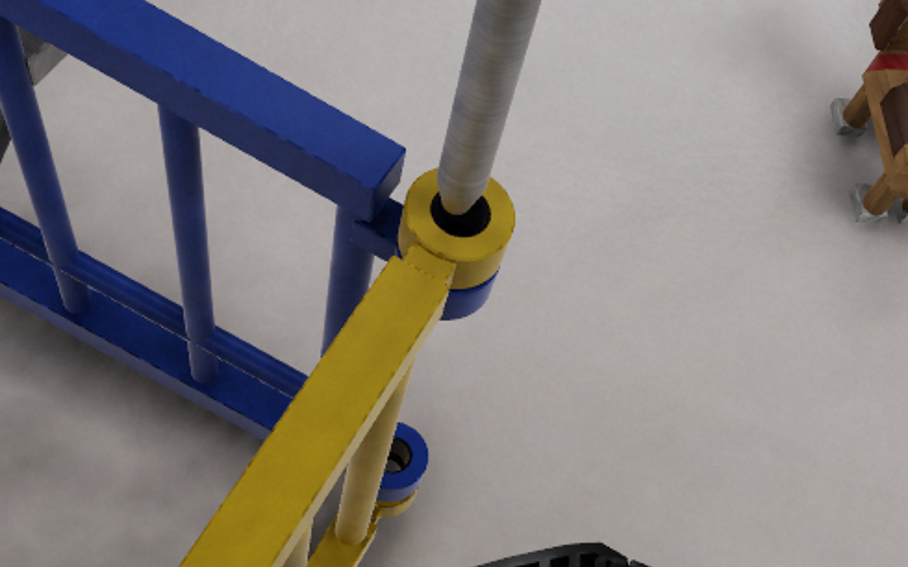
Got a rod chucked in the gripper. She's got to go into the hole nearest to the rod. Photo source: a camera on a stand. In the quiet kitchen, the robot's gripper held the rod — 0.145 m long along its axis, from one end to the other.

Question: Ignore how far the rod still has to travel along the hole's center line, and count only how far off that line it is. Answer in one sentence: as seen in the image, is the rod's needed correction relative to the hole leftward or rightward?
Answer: Its needed correction is rightward.

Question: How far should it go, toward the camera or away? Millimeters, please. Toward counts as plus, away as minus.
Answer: -1.4 mm

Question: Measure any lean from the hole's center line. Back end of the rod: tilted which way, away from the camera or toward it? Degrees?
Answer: Away from the camera, 2°

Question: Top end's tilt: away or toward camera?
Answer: away
